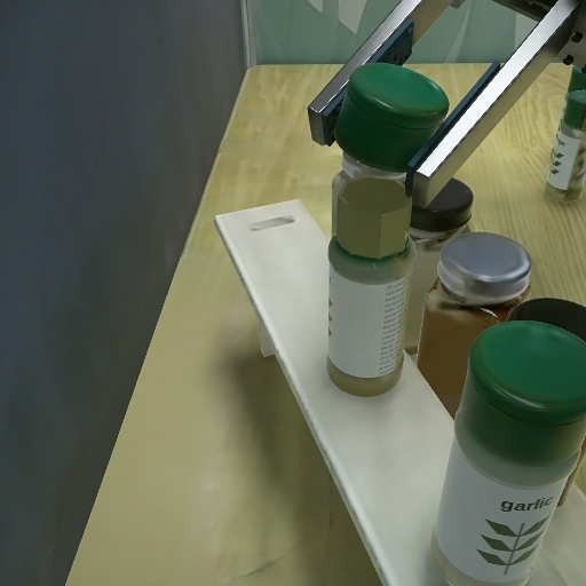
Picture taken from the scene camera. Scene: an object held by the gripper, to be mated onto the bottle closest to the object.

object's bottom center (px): (379,145)
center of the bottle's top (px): (375,193)
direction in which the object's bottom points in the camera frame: [-0.22, 0.70, 0.68]
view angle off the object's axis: 61°
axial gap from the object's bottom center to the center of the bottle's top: 20.3 mm
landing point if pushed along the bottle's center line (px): (376,194)
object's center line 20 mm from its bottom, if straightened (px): (383,91)
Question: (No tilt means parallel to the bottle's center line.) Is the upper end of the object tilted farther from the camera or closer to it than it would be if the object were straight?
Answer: closer
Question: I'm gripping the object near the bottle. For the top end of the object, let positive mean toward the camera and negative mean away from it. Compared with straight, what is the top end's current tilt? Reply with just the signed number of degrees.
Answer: 3
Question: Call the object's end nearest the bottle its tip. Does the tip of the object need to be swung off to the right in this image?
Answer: Yes.
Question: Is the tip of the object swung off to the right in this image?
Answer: No.
